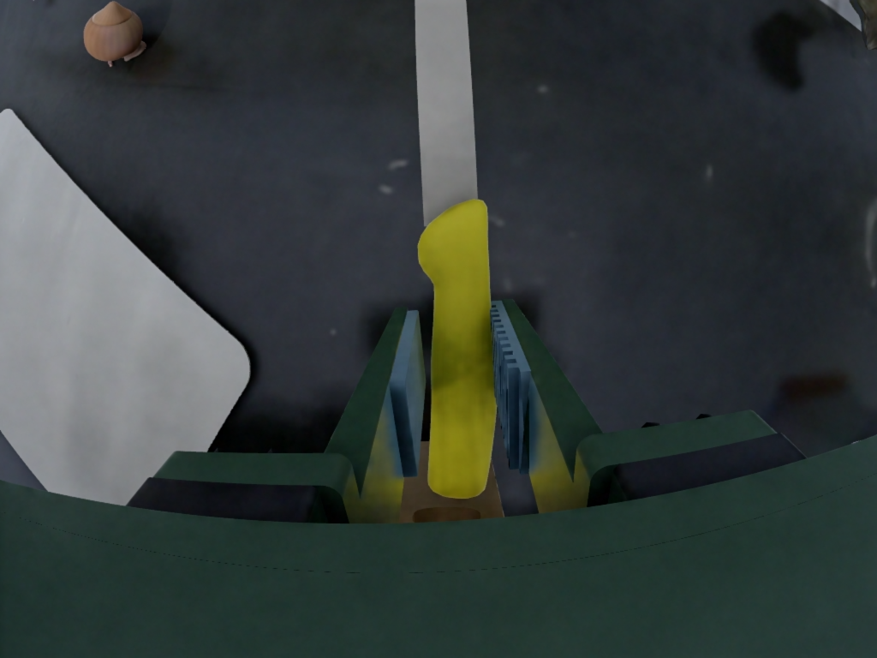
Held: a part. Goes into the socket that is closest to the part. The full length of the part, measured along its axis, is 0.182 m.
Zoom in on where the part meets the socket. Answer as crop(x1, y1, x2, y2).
crop(330, 280, 640, 590)
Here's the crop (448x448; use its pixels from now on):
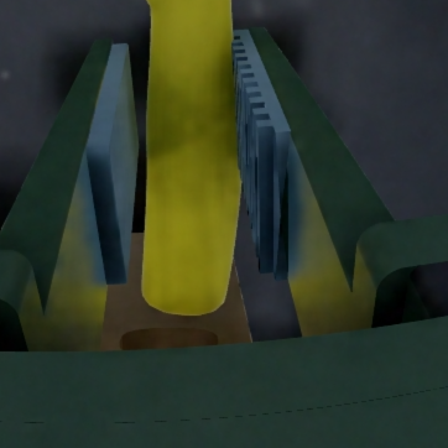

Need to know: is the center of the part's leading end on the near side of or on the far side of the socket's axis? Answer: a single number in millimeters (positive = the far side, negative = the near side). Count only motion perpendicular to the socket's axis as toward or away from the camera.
0

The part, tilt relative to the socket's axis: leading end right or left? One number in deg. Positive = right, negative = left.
-1

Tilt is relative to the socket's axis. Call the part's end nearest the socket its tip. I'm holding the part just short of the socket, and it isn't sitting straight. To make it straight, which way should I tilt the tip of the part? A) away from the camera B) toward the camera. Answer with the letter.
B

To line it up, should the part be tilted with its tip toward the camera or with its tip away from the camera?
Tilt it 14° with its tip toward the camera.

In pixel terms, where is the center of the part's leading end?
[187, 309]

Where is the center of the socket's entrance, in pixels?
[169, 342]

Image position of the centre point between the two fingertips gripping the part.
[184, 92]

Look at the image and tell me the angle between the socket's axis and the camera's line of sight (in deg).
59 degrees

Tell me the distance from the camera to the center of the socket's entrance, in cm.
15.7 cm

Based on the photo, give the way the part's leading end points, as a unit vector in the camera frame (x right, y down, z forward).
[0.01, 0.94, 0.34]

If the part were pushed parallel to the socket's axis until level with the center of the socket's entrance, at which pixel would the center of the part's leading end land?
[187, 341]
